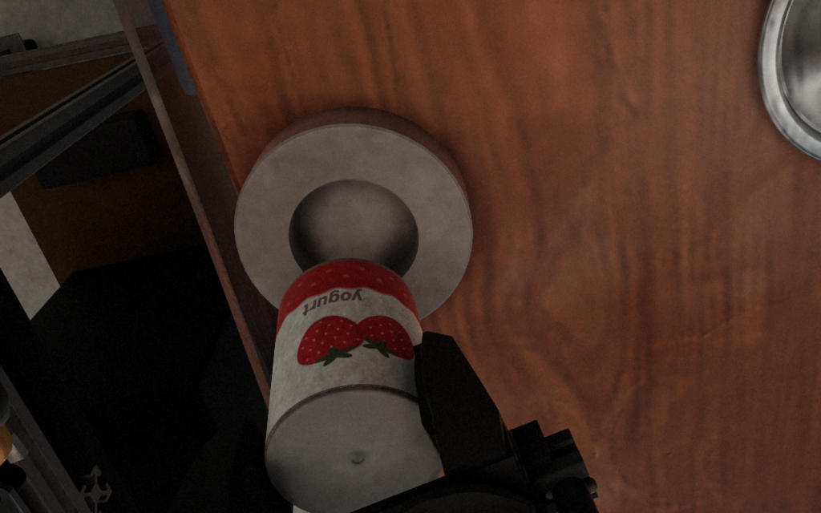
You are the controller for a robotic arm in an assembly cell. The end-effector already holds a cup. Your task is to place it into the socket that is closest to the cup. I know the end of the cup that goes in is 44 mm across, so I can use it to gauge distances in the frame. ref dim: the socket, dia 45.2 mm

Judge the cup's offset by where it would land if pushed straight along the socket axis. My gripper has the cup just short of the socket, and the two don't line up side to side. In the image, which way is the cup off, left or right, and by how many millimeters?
Right, 2 mm
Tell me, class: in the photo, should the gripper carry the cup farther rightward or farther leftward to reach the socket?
It should carry it farther leftward.
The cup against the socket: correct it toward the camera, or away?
toward the camera
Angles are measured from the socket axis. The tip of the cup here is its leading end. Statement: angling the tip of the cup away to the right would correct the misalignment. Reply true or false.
true
